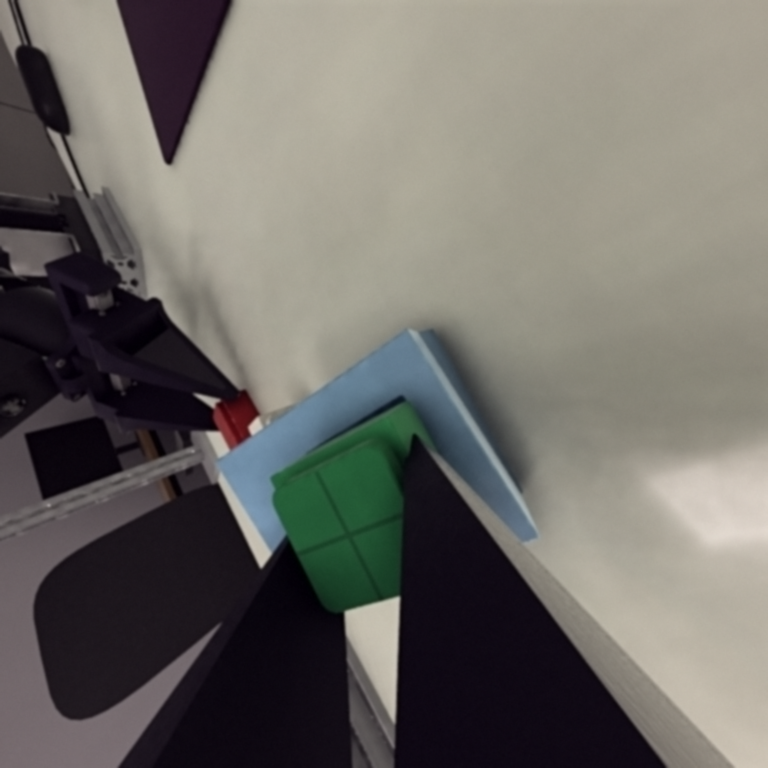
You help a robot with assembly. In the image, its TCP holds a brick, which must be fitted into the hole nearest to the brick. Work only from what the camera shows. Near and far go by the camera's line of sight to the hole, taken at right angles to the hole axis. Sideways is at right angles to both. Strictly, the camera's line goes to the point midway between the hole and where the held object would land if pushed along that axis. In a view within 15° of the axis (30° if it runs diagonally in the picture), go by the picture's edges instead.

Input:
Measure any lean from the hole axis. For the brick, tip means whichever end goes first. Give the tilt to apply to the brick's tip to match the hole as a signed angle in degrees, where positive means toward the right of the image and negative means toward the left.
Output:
-3°
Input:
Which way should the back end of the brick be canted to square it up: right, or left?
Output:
It should be canted right.
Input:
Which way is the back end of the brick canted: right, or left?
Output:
It's canted left.
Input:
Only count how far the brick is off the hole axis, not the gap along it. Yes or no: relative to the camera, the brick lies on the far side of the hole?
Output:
No
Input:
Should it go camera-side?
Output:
No.
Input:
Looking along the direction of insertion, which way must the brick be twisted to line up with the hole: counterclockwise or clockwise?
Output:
counterclockwise
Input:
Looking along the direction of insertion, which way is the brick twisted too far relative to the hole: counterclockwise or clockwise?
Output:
clockwise
